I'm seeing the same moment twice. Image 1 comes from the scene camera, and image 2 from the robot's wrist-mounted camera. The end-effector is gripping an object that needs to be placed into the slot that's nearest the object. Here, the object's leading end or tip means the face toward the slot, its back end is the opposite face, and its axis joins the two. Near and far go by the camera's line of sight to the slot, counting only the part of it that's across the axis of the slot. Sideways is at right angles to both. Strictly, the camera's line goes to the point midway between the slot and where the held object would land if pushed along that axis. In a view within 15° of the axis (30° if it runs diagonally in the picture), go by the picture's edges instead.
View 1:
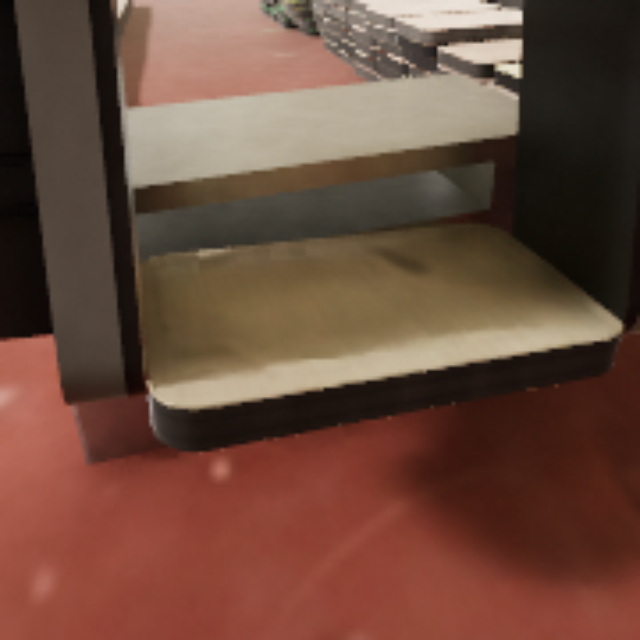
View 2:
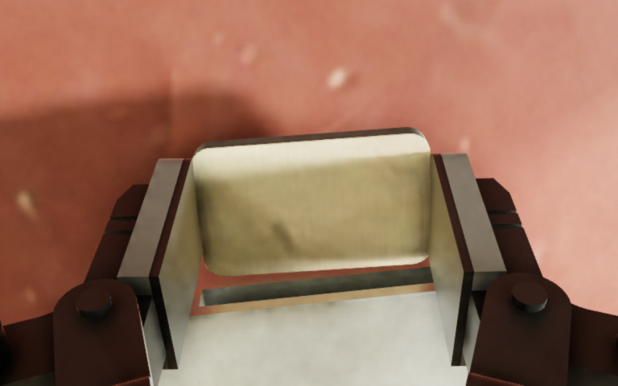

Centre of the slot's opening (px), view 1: [320, 213]
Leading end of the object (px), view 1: [325, 254]
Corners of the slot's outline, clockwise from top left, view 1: [113, 218], [495, 161], [490, 209], [123, 271]
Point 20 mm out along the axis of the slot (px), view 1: [380, 289]
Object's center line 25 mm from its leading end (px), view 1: [407, 367]
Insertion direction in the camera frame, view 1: [-0.31, -0.43, 0.85]
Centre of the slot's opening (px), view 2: [320, 285]
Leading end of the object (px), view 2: [318, 265]
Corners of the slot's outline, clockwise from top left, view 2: [201, 289], [434, 266], [442, 281], [198, 306]
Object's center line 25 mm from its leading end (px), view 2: [309, 154]
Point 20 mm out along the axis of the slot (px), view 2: [312, 197]
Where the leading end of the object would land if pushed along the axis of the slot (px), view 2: [319, 275]
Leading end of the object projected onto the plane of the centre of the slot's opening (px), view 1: [319, 246]
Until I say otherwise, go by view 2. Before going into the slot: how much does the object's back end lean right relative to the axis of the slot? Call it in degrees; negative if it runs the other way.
+0.2
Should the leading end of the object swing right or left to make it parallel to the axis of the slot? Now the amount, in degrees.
Right, 0.2°
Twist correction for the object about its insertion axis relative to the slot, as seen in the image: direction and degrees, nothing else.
counterclockwise 4.0°
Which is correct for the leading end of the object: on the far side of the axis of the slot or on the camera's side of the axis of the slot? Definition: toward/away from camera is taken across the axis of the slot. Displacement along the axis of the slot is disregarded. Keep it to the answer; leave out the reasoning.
Far side
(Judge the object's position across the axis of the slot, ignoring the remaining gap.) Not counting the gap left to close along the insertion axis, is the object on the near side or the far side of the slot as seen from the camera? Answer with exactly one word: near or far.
far
